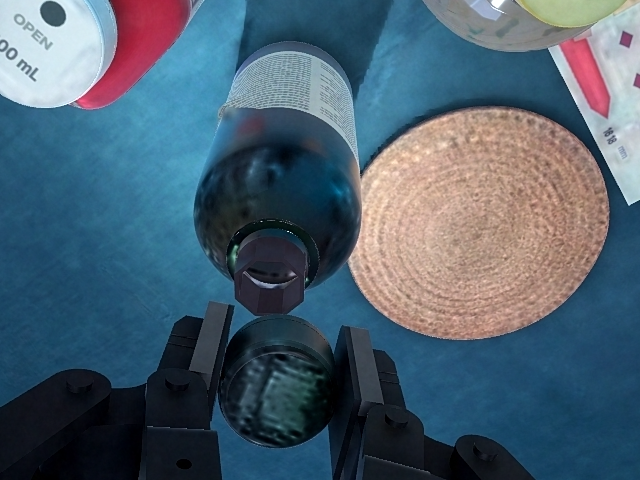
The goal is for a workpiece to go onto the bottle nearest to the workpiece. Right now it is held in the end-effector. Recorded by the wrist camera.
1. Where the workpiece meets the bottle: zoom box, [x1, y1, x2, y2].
[130, 130, 480, 480]
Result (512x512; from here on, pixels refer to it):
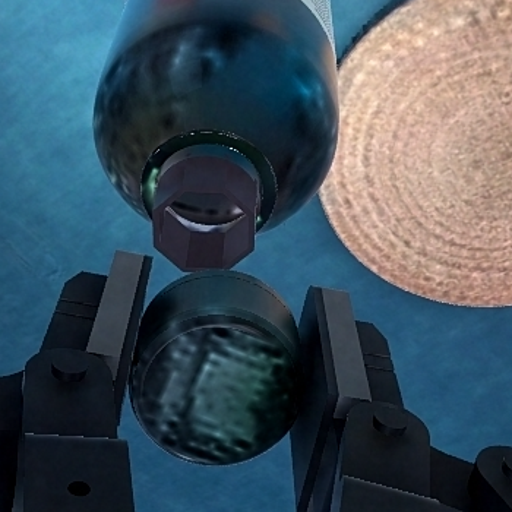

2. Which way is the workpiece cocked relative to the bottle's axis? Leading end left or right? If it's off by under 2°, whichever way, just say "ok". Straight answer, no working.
ok

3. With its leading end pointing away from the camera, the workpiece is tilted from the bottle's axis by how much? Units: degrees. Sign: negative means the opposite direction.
13

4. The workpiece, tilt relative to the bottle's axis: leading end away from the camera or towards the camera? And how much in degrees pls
Away, 13°

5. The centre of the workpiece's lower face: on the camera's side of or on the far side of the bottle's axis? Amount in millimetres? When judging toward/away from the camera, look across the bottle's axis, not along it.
Camera's side, 6 mm

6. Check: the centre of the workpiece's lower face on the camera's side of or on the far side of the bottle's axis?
Camera's side
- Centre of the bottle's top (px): x=204, y=231
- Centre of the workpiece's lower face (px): x=218, y=343
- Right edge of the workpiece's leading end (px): x=298, y=350
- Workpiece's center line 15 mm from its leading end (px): x=216, y=383
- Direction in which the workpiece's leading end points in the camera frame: [-0.04, -0.28, 0.96]
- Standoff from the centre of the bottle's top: 45 mm
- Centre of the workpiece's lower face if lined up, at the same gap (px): x=187, y=366
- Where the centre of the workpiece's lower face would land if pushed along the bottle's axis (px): x=229, y=211
